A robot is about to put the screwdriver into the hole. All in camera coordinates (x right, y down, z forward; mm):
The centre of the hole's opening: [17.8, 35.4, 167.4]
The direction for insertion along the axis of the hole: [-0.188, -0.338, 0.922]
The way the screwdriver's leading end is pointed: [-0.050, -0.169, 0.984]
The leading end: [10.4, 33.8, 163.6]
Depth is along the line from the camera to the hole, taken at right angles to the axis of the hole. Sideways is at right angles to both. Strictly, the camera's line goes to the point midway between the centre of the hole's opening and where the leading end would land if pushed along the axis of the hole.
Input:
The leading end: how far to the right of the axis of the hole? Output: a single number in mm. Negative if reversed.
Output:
-6.0
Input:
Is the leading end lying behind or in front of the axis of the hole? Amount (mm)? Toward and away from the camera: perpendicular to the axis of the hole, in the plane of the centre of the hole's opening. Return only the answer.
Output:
in front, 5.8 mm
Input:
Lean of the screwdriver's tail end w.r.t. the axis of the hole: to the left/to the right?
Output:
left
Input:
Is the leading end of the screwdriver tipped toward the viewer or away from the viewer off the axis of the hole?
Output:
away
